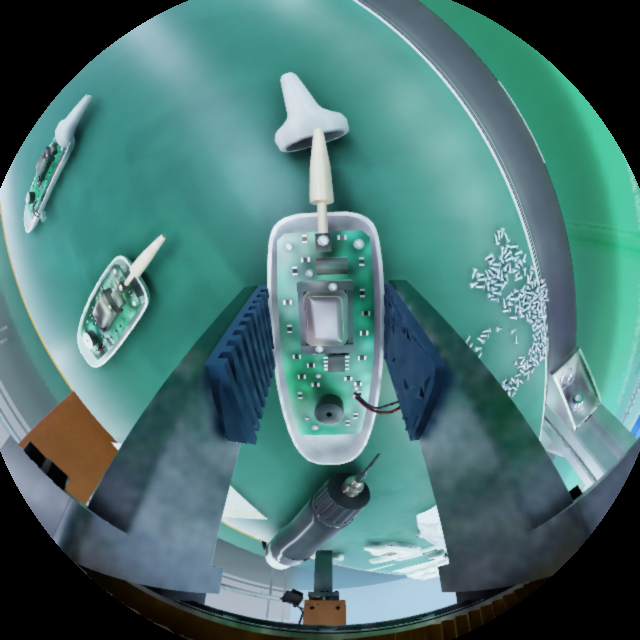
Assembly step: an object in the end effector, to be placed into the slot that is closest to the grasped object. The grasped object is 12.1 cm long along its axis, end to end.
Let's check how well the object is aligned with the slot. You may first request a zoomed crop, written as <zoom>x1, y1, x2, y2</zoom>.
<zoom>230, 70, 380, 220</zoom>
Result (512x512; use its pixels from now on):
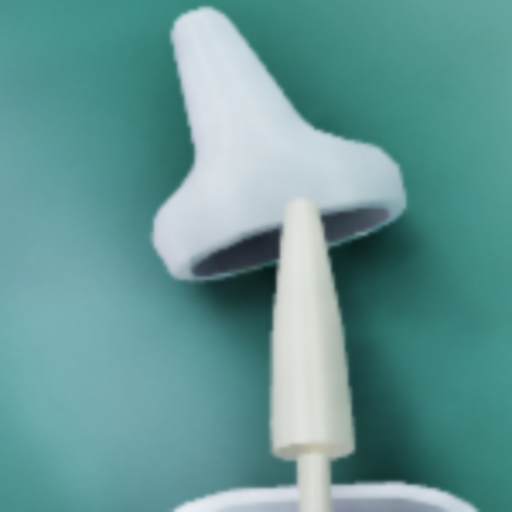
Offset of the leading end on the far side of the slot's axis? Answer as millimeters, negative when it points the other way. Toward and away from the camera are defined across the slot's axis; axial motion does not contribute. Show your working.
Leading end at [301, 206], slot at [291, 240]
Gap along the axis ≈ 2.5 mm
Pushed straight in, it lands at [292, 185]
Its miss has a component of 51.7 px nearer to the camera
Scale that way ≈ 3.81 px/mm
Offset = 51.7 / 3.81 = 13.6 mm
Answer: -13.6
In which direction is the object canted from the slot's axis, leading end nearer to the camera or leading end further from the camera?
Further
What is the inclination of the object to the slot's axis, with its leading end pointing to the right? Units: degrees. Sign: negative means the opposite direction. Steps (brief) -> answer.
Leading end at [301, 206]
20 mm back along its center line: [310, 401]
If it were straight, that would be at [375, 398]
The difference has a component of 61.1 px to the left
At about 11.73 px/mm, that's 61.1 / 11.73 = 5.2 mm
Its back end leans asin(5.2 / 20) = 15° that way, so its leading end points to the right
Answer: 15
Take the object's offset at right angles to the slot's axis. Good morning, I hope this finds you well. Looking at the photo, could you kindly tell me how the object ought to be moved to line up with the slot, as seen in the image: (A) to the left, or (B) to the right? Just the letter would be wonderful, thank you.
A
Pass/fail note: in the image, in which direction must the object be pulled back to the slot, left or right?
Left
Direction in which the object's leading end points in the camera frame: [-0.04, -0.97, -0.23]
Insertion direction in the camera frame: [-0.32, -0.89, -0.33]
